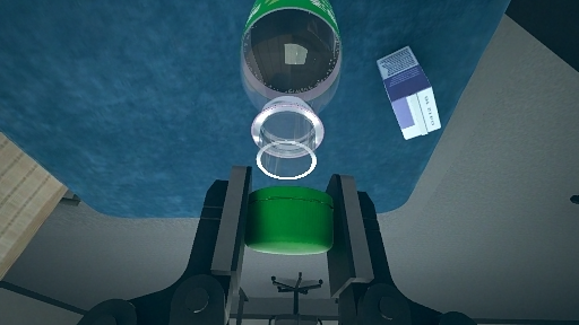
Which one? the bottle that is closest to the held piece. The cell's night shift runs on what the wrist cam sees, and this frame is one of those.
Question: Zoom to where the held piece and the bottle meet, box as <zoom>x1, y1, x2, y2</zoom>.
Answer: <zoom>200, 100, 370, 270</zoom>
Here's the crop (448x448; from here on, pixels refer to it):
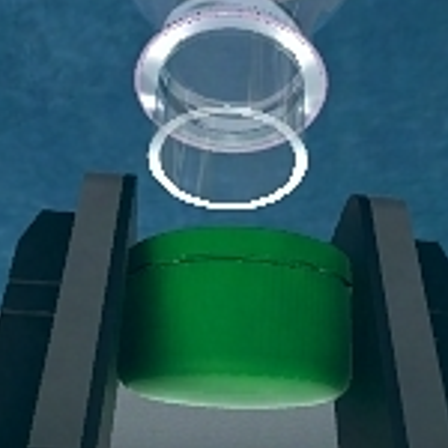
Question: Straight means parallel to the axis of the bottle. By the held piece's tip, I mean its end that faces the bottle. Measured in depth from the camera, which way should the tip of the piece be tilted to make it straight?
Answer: Away from the camera
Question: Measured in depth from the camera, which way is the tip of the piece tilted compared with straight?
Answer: Toward the camera
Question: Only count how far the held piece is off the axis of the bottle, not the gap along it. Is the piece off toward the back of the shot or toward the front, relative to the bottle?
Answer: Toward the front
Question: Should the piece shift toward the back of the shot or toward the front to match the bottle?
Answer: Toward the back
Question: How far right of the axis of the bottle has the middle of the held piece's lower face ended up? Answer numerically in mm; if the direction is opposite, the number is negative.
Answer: 2
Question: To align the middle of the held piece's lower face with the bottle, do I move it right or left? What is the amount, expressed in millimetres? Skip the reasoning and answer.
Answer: 2 mm left
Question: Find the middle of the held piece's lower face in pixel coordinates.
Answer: (237, 265)
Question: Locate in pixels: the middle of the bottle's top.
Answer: (227, 162)
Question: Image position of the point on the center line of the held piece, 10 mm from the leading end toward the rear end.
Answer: (235, 338)
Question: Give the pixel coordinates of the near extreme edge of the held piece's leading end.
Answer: (240, 225)
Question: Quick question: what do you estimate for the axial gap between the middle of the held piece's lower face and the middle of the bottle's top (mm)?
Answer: 20
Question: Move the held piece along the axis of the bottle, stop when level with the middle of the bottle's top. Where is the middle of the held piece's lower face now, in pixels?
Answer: (240, 155)
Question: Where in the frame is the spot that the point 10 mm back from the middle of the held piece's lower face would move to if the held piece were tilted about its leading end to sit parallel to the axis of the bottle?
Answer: (235, 331)
